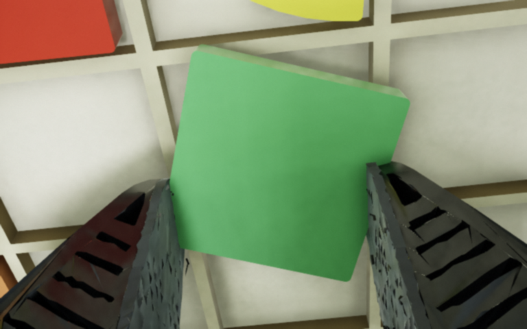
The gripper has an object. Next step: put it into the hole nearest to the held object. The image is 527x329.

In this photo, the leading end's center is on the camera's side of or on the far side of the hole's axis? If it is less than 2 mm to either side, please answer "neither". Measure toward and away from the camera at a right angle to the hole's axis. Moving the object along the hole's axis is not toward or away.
neither
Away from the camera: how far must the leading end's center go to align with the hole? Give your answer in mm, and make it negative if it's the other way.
1
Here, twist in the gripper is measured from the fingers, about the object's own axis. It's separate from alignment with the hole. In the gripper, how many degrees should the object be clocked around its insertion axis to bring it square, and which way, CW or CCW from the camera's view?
18.1° CCW
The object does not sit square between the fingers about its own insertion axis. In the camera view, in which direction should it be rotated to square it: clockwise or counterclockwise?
Counterclockwise
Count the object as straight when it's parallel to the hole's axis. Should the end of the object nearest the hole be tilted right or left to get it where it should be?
left
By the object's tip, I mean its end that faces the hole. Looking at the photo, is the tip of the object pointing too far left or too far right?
It's pointing too far right.
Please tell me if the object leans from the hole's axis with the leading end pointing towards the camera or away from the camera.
Away
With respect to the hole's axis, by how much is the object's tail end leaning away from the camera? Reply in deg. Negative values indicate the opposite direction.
-13.3
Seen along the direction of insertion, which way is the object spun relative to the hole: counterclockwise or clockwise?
It's spun clockwise.
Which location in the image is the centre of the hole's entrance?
(274, 143)
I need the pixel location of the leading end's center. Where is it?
(277, 162)
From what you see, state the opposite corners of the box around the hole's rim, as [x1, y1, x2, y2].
[155, 40, 374, 226]
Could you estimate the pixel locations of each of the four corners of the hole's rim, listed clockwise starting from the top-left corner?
(155, 64), (374, 40), (371, 208), (194, 226)
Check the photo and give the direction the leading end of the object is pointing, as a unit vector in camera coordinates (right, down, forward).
[0.02, -0.37, 0.93]
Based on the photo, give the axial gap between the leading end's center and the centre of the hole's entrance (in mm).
5 mm
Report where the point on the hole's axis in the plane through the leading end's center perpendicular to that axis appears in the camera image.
(275, 165)
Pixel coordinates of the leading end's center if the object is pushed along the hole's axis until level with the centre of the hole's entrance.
(275, 140)
